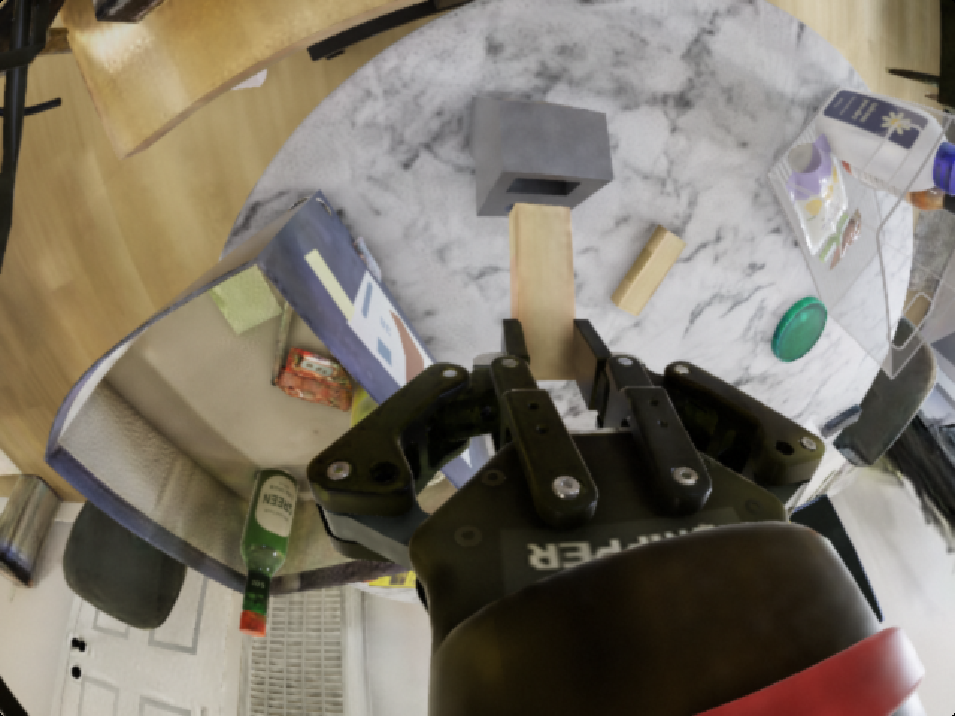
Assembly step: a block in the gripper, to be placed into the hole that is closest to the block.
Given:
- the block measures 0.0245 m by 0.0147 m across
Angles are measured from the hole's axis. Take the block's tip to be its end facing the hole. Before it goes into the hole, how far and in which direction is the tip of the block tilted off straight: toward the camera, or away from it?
6° away from the camera
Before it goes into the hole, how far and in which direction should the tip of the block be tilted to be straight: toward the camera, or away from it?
6° toward the camera
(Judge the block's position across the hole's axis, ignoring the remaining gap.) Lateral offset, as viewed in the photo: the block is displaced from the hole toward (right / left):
Left
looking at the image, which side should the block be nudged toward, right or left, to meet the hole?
right
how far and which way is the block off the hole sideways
2.5 mm left
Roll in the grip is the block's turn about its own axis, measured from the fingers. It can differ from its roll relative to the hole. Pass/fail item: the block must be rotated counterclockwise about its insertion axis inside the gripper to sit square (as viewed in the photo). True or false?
True
